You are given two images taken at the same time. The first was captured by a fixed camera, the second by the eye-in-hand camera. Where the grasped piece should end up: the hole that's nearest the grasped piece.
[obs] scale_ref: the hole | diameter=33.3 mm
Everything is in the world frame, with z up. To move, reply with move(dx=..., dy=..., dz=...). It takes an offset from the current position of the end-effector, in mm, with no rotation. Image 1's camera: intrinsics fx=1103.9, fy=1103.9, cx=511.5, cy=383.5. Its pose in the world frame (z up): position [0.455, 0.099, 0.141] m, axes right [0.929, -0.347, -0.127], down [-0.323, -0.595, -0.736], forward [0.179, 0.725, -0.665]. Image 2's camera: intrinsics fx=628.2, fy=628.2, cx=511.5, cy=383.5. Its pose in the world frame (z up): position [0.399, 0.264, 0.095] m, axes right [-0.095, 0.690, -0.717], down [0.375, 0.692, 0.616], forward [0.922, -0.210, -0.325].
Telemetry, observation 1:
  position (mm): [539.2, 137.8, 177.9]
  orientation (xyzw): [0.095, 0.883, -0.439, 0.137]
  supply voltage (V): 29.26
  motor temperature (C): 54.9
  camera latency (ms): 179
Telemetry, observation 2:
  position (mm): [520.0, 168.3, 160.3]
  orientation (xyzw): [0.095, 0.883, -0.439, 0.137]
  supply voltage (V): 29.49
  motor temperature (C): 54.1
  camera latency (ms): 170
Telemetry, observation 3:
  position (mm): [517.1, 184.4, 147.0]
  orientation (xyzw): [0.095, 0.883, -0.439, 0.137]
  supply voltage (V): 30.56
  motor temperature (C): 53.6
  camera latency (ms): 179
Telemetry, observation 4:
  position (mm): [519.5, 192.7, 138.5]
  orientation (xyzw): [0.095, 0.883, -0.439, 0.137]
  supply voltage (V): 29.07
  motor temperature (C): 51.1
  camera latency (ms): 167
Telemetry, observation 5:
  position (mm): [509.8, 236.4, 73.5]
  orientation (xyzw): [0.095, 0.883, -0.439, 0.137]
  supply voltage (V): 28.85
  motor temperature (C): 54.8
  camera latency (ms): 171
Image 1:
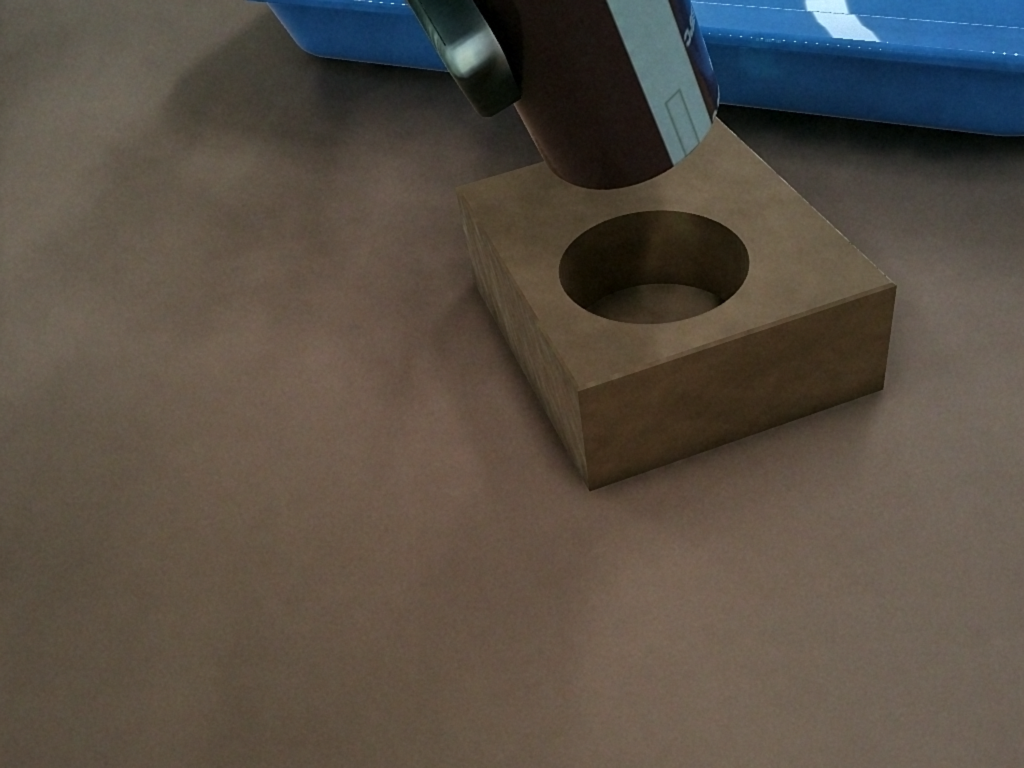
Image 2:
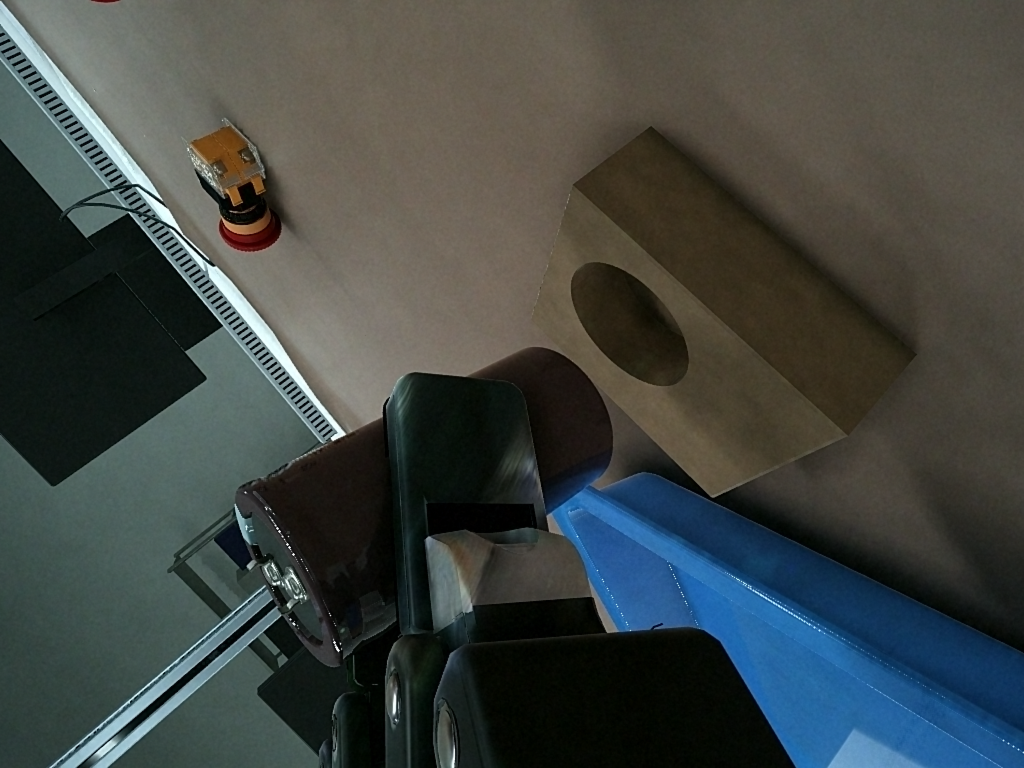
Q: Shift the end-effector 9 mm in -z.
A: move(dx=0.0, dy=0.0, dz=-9.0)
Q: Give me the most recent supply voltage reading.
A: 28.85 V
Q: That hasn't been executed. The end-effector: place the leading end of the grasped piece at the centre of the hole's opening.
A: move(dx=0.9, dy=-4.3, dz=-26.4)
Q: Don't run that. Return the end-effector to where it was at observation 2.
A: move(dx=10.2, dy=-68.1, dz=86.8)
